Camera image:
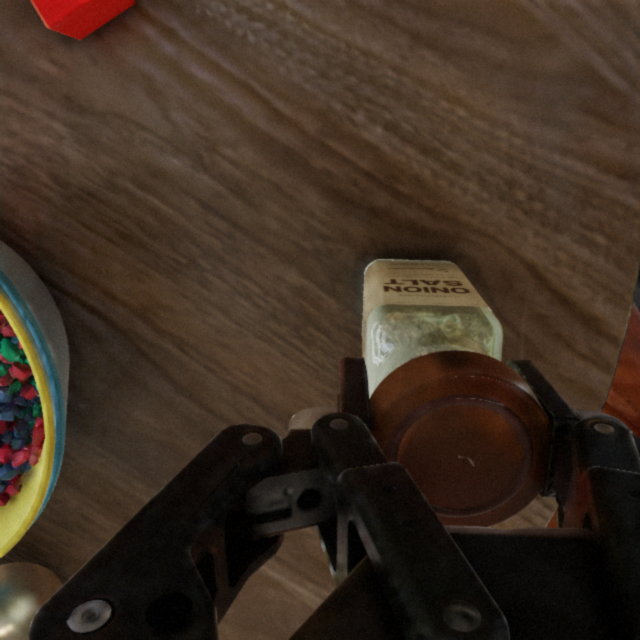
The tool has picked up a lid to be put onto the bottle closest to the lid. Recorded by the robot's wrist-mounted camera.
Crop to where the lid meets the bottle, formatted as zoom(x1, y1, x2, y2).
zoom(300, 270, 590, 560)
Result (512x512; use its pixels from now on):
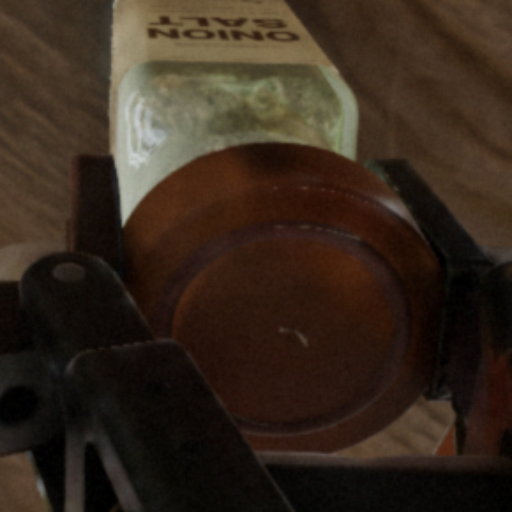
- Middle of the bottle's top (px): (249, 240)
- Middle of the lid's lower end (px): (265, 282)
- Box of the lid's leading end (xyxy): [109, 141, 424, 408]
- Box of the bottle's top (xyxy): [133, 132, 369, 342]
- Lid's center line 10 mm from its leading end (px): (278, 323)
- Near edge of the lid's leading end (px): (223, 147)
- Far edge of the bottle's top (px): (280, 339)
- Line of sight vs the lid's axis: 34 degrees
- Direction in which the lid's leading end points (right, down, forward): [0.03, -0.37, 0.93]
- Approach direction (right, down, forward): [0.06, -0.31, 0.95]
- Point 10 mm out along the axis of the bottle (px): (258, 269)
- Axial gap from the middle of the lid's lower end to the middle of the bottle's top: 2.06 cm
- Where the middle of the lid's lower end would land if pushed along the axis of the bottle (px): (245, 220)
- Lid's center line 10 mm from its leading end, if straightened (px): (276, 319)
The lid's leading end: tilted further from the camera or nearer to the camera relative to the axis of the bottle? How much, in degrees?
Nearer, 4 degrees
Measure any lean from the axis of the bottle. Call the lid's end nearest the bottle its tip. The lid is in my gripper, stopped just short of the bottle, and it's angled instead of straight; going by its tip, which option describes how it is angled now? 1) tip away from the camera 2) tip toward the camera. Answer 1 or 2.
2
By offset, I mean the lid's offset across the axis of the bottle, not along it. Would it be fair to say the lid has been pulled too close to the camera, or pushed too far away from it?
pulled
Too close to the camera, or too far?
Too close.
